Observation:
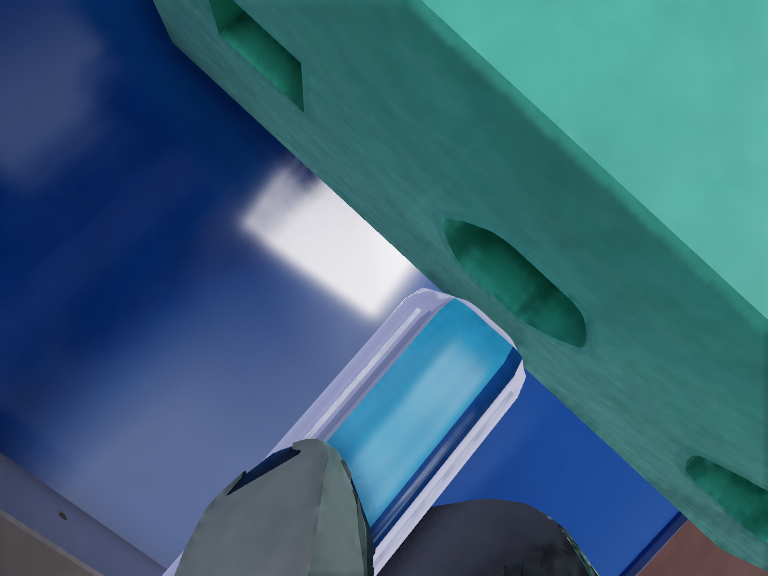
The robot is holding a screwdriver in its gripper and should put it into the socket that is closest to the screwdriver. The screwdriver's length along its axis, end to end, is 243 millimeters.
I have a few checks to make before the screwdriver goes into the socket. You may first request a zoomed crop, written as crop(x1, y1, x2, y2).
crop(300, 140, 690, 530)
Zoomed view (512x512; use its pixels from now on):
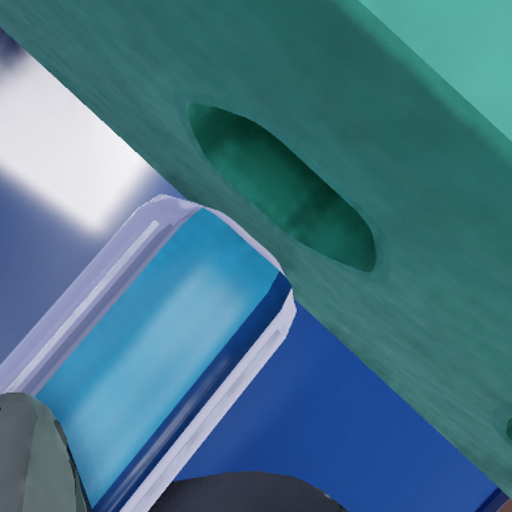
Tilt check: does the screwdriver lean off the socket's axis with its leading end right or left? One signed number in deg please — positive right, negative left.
-2
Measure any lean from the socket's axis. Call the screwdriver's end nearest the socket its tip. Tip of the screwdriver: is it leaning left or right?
Left.
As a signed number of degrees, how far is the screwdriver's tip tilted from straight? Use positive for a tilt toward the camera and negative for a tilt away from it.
-4°
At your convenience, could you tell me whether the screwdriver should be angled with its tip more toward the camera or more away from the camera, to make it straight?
Toward
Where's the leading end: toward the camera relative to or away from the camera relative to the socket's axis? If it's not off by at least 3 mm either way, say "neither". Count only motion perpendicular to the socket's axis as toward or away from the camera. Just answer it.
away
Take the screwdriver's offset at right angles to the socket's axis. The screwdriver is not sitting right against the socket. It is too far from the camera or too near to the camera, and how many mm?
Too far from the camera, by 4.2 mm.
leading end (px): (236,241)
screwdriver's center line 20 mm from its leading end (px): (128,371)
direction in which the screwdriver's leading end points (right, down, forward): [0.65, -0.73, 0.22]
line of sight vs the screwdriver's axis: 74 deg
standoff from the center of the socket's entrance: 7.2 mm
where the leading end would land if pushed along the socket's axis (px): (275,198)
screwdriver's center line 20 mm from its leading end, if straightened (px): (124,368)
